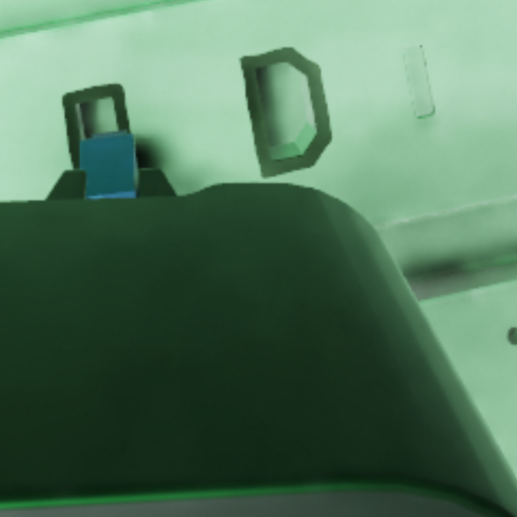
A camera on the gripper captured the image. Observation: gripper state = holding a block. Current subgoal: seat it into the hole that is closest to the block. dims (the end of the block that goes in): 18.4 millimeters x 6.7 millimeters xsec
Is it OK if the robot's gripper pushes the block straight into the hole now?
No. Twist the block 3° anticlockwise, as seen from its tail end. Shift the block 3 mm to the left and 5 mm toward the top of the picture. Then push it straight in.

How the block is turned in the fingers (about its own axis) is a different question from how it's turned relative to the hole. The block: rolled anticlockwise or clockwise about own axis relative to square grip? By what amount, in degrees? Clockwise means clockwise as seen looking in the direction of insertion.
6° anticlockwise

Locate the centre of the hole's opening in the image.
[102, 150]

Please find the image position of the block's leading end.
[114, 180]

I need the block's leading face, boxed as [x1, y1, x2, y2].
[92, 129, 137, 231]

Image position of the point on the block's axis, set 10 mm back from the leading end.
[113, 196]

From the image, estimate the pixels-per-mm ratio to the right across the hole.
5.2

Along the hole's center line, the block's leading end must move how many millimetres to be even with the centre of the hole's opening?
Can't tell exactly from nearly end-on: about 0 to 7 mm. A side view would settle it.

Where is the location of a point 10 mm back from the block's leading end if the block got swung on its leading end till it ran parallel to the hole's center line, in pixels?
[114, 195]

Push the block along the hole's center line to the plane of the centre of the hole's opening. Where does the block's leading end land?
[115, 175]
